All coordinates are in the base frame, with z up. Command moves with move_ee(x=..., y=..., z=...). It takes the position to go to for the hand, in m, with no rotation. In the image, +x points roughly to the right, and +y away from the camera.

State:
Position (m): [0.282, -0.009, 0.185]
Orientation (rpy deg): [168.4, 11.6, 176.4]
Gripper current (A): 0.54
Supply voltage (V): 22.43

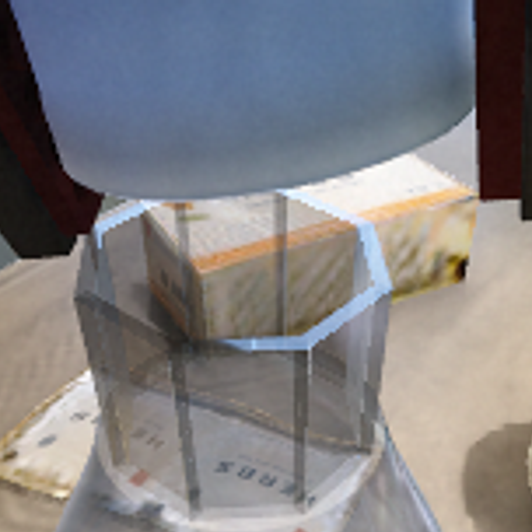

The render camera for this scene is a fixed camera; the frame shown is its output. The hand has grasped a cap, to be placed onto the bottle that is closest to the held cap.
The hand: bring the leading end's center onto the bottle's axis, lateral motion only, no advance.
move_ee(x=0.279, y=-0.013, z=0.185)
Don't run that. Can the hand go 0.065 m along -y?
move_ee(x=0.282, y=-0.074, z=0.185)
